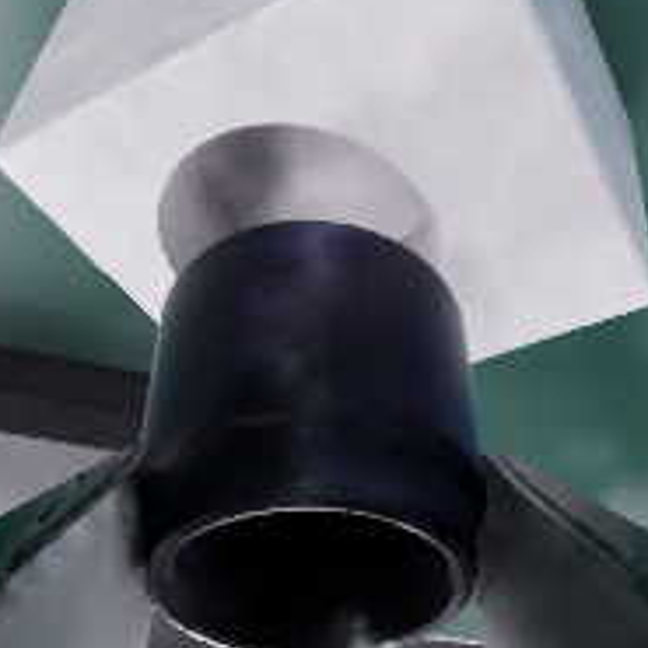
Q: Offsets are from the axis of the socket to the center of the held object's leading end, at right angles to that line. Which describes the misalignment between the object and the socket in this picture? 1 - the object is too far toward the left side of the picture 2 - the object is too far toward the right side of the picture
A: 2

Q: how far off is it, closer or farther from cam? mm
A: closer, 3.9 mm

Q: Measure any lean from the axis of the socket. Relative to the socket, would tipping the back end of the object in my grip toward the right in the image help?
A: No

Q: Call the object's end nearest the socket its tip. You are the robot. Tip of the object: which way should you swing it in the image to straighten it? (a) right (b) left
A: a

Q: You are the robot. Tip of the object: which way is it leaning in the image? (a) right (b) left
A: b
